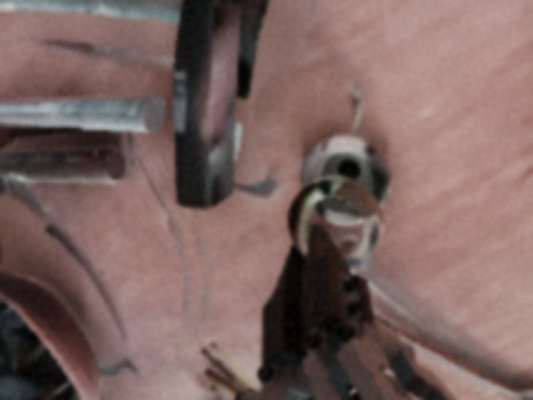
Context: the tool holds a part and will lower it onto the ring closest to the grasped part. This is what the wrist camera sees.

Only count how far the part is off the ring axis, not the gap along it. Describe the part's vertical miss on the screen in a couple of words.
Too far down

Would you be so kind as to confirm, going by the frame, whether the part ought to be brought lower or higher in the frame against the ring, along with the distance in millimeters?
Higher, 14.1 mm
